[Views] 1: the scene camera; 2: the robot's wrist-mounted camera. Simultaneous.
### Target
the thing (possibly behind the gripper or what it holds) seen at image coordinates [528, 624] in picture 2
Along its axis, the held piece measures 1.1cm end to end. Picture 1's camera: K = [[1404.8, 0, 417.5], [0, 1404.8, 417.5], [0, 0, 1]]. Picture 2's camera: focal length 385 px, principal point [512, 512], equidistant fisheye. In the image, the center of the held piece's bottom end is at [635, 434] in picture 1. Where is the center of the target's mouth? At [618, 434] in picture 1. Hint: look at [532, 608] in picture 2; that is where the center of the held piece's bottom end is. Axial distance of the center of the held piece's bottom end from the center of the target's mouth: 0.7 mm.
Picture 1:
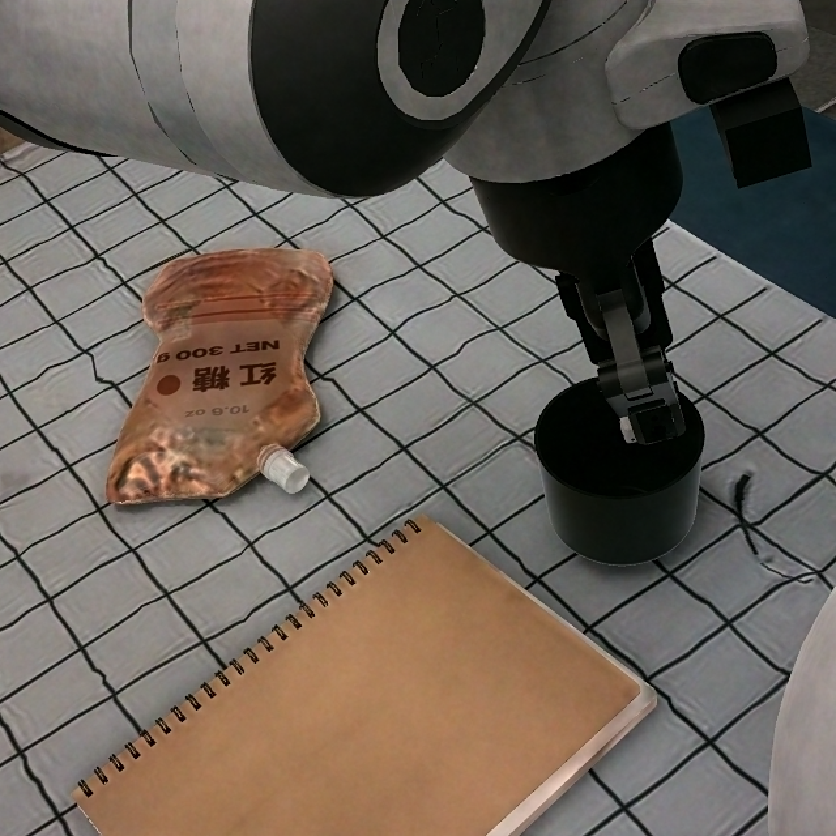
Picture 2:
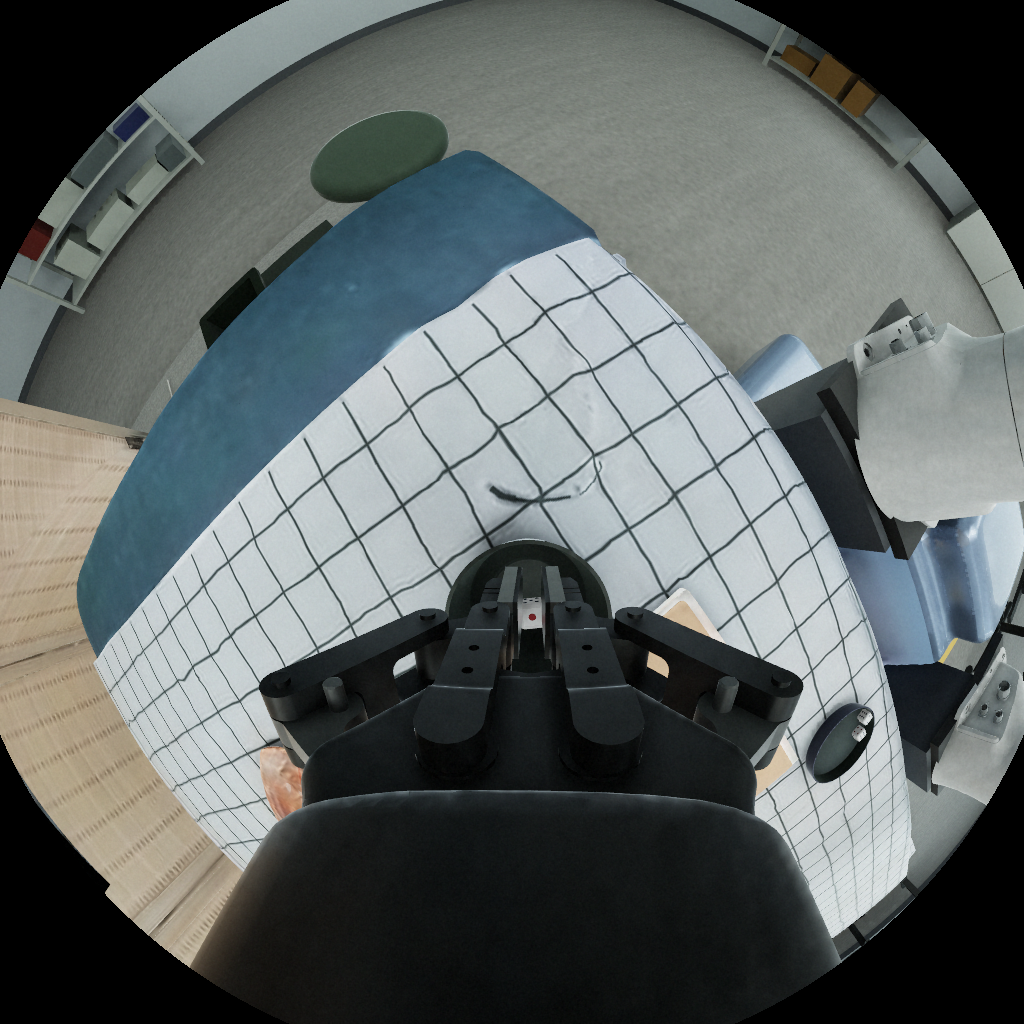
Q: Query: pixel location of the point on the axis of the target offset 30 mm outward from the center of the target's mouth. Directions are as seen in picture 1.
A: [616, 387]
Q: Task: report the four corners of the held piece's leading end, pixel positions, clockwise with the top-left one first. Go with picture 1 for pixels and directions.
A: [620, 428], [644, 422], [651, 440], [626, 445]
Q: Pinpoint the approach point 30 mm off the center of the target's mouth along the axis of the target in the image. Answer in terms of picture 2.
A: [528, 647]
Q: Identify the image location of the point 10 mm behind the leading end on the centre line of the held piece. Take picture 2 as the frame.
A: [532, 616]
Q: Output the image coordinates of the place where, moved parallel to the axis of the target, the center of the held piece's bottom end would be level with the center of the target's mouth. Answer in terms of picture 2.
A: [532, 608]
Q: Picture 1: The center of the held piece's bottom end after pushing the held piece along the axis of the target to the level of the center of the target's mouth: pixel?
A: [635, 435]
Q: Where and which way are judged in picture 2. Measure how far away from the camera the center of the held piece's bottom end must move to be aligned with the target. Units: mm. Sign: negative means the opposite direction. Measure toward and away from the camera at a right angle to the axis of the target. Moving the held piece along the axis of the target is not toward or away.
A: 7
